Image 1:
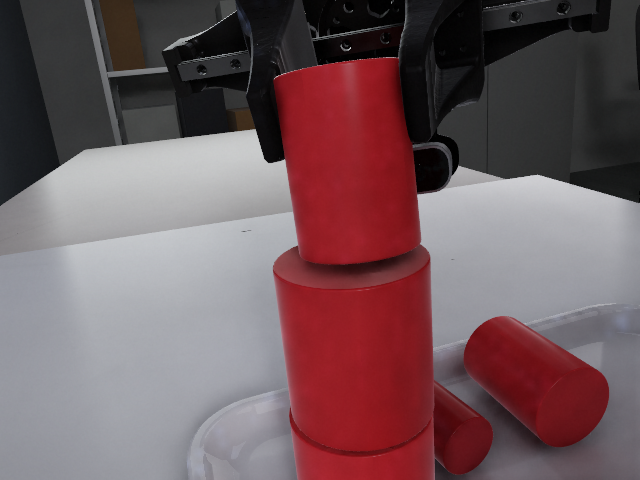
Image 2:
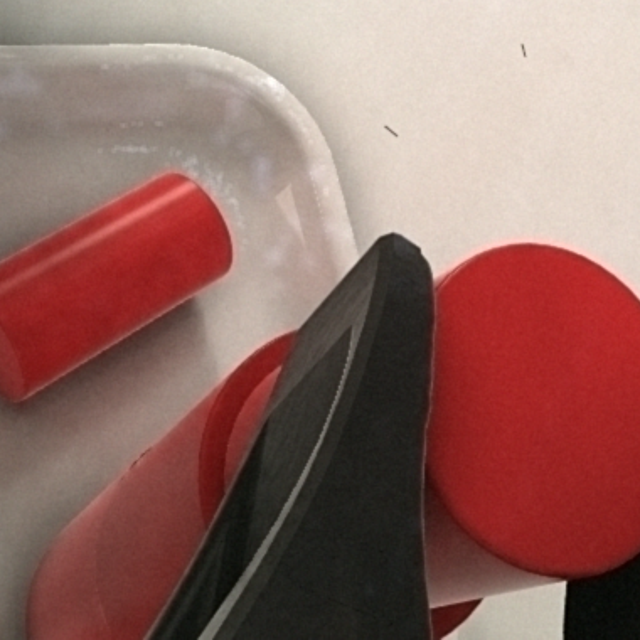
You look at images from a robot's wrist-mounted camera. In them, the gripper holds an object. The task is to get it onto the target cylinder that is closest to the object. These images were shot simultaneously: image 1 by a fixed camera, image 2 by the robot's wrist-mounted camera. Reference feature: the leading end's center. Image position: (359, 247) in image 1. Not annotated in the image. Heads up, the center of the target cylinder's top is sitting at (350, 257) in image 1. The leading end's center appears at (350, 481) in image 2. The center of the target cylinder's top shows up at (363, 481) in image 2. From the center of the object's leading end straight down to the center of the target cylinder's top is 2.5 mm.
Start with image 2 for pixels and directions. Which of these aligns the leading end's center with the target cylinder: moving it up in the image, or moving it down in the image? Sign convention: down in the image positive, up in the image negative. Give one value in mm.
-1.0

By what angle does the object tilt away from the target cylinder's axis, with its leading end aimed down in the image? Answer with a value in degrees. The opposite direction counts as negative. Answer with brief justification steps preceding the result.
Leading end at (350, 481)
30 mm back along its center line: (465, 437)
If it were straight, that would be at (456, 411)
The difference has a component of 24.2 px down in the image
At about 8.44 px/mm, that's 24.2 / 8.44 = 2.9 mm
Its rear end leans asin(2.9 / 30) = 6° that way, so its leading end points up in the image
Answer: -6

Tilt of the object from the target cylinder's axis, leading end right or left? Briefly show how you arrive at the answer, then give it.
Leading end at (350, 481)
30 mm back along its center line: (465, 437)
If it were straight, that would be at (456, 411)
The difference has a component of 10.3 px right
At about 7.92 px/mm, that's 10.3 / 7.92 = 1.3 mm
Its rear end leans asin(1.3 / 30) = 2° that way, so its leading end points left
Answer: Left

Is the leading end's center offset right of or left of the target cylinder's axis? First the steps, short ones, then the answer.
Leading end at (350, 481), target cylinder at (363, 481)
Gap along the axis ≈ 2.5 mm
Pushed straight on, it lands at (342, 486)
Its miss has a component of 21.0 px left
Scale that way ≈ 7.06 px/mm
Offset = 21.0 / 7.06 = 3.0 mm
Answer: Left

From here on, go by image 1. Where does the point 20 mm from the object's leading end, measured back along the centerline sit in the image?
(351, 177)

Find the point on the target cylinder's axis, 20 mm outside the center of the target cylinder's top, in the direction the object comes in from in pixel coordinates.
(345, 189)

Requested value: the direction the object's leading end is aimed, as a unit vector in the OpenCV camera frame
[0.14, 0.97, 0.22]

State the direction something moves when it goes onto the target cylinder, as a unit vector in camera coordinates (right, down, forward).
[0.09, 0.95, 0.31]

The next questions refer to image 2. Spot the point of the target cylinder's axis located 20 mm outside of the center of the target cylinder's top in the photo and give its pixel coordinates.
(431, 438)

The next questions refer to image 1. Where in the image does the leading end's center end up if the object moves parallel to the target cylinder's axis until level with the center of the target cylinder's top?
(360, 255)
